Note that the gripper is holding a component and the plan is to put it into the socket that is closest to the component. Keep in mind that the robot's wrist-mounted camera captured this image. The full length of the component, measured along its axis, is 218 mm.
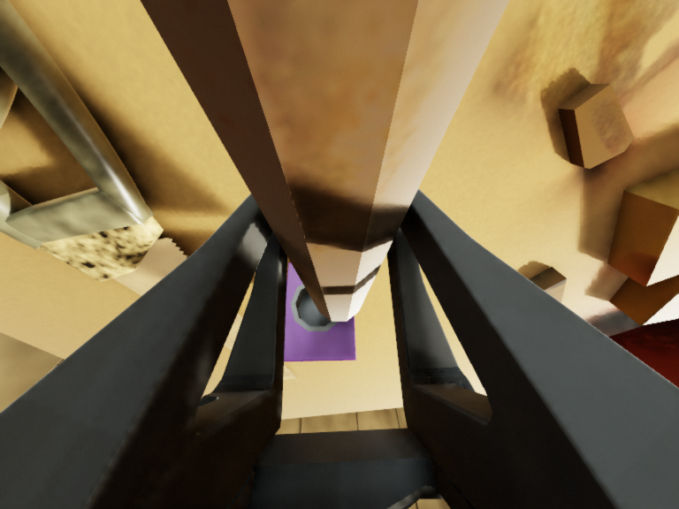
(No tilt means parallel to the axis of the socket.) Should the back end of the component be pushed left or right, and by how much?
Right, 5°

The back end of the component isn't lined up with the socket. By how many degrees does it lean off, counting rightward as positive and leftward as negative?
-5°

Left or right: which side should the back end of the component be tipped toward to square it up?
Right

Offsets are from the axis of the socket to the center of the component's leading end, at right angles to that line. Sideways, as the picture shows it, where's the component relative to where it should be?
Too far right

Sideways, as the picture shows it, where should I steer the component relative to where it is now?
Further left
